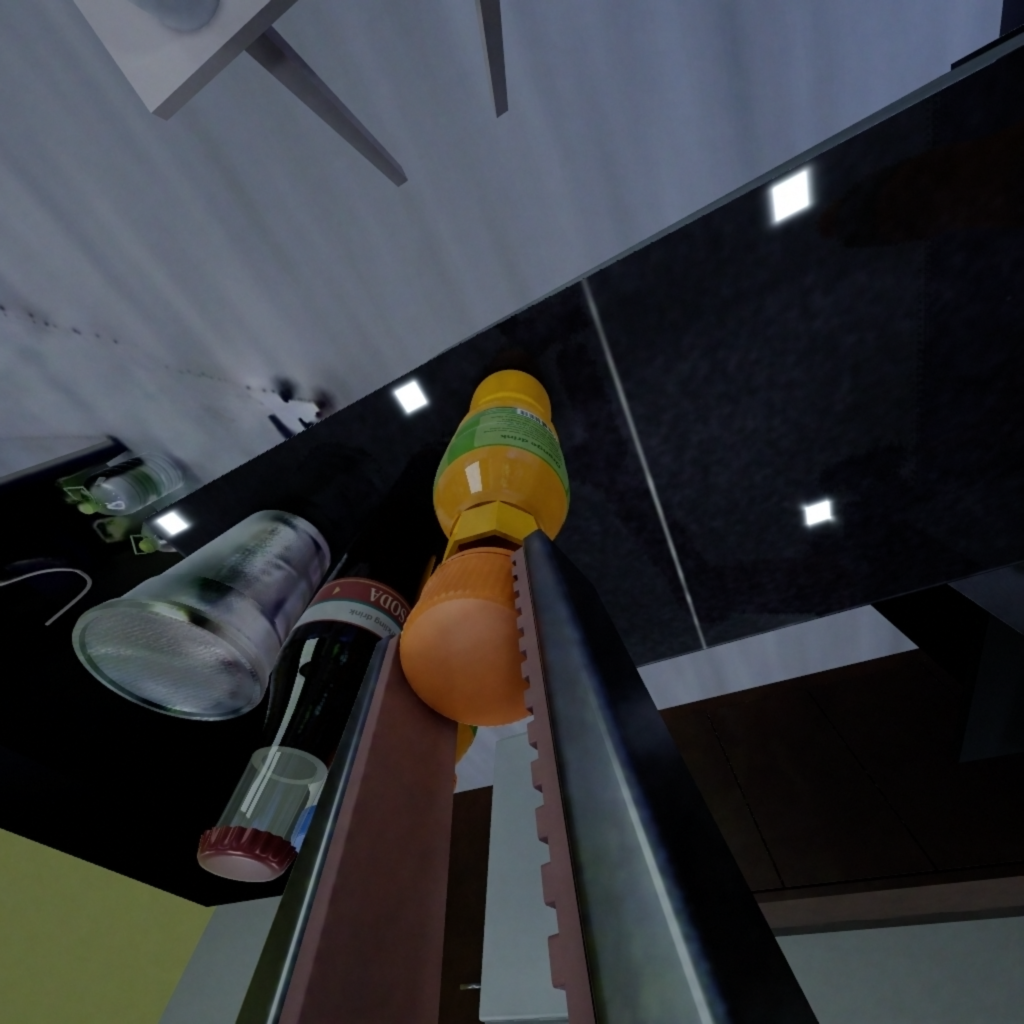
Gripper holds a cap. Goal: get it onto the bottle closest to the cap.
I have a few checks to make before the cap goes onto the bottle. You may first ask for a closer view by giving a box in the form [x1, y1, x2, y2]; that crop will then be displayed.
[360, 510, 610, 760]
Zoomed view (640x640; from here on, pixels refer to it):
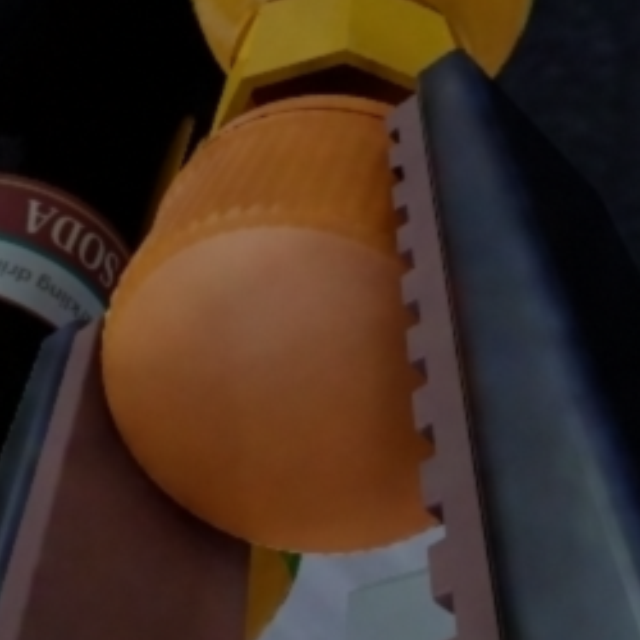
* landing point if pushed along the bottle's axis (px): (347, 179)

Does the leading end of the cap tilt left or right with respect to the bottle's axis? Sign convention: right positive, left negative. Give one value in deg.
7

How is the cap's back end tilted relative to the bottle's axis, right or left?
left
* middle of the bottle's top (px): (341, 164)
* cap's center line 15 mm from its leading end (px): (303, 375)

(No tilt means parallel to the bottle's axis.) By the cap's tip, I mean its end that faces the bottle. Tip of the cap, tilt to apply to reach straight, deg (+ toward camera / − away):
13°

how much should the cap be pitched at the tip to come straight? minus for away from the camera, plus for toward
+13°
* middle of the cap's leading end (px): (339, 263)

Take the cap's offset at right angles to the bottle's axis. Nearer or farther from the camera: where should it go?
nearer

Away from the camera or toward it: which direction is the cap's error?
Away from the camera.
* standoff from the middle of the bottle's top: 11 mm
